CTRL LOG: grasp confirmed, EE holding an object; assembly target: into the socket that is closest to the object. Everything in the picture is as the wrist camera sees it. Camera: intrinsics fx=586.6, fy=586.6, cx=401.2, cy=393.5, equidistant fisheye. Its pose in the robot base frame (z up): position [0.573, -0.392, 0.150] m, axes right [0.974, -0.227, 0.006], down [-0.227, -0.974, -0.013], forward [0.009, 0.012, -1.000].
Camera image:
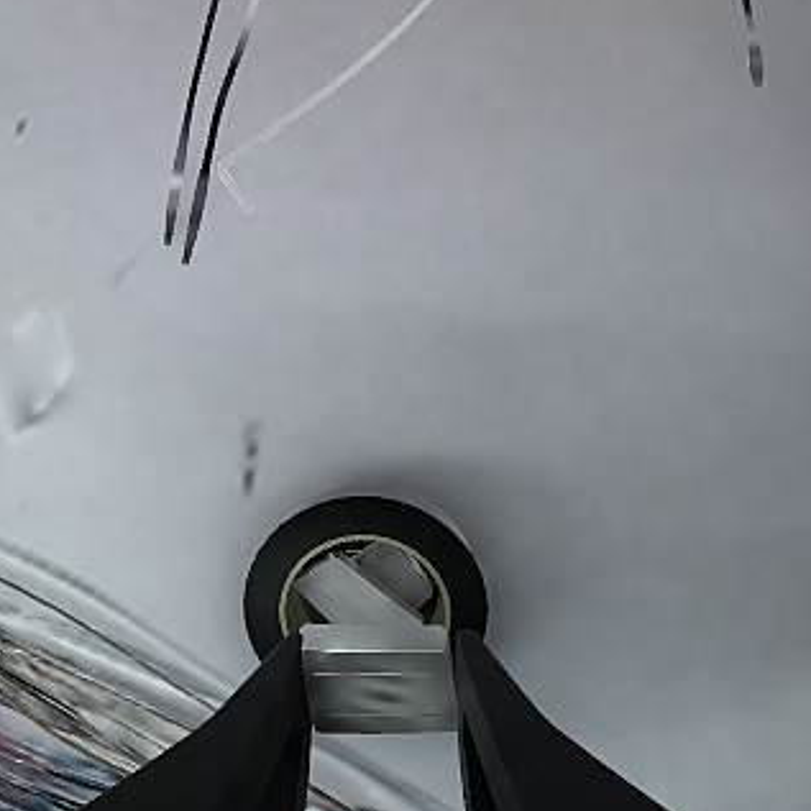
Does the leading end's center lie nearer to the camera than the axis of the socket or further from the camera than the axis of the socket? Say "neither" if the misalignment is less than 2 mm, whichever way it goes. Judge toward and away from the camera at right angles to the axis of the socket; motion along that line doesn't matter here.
neither
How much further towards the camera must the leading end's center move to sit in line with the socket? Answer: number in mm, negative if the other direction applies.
-0.7
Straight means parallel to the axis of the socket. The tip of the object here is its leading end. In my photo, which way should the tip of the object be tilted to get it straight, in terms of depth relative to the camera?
Away from the camera
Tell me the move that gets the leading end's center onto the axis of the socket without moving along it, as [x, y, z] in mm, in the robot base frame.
[-4.9, 1.0, 0.0]
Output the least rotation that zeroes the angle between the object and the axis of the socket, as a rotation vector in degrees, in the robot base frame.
[-13, 3, 0]
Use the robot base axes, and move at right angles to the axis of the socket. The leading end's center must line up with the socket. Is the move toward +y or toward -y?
+y
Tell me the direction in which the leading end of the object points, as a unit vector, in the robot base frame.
[0.05, 0.22, -0.98]
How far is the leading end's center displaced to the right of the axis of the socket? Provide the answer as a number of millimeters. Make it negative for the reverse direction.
4.9
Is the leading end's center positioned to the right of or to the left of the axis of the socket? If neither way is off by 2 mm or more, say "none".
Right
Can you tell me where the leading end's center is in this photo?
(383,666)
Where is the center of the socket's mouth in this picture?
(364,617)
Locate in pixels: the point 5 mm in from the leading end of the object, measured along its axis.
(383,682)
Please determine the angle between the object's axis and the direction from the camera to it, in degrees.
39 degrees
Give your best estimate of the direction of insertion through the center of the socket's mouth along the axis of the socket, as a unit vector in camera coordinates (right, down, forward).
[-0.01, 0.01, 1.00]
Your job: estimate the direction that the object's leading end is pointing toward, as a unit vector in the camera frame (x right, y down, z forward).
[-0.01, -0.21, 0.98]
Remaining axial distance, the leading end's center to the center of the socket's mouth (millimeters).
26.4 mm
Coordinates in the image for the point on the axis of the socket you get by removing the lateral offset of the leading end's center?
(356,666)
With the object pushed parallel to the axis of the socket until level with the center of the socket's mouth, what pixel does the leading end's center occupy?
(386,617)
